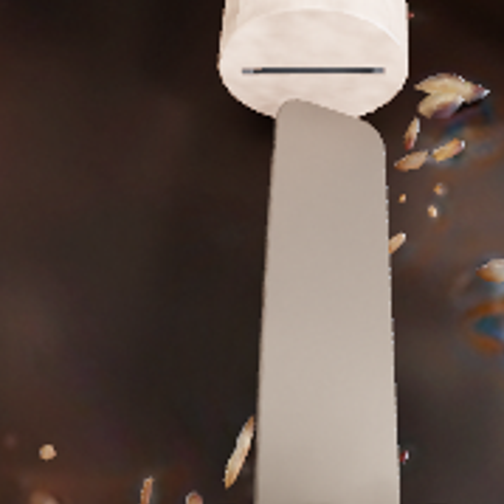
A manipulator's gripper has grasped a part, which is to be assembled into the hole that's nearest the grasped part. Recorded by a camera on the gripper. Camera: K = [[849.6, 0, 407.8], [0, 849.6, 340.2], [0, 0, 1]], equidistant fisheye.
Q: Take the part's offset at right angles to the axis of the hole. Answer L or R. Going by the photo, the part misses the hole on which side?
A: R
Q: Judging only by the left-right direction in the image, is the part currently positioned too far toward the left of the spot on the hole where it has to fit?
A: No
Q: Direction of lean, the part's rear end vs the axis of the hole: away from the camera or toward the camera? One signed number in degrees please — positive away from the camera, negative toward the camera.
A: -6.8
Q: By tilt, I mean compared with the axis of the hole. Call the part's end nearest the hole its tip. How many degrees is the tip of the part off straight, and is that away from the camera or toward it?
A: 6.8°, away from the camera
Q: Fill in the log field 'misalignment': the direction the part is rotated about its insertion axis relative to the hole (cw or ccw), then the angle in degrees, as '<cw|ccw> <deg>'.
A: cw 27.2
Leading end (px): [331, 110]
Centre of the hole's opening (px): [313, 70]
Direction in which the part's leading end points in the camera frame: [-0.04, -0.89, 0.45]
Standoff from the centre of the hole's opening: 10 mm
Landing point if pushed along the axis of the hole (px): [332, 77]
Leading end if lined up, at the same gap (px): [311, 103]
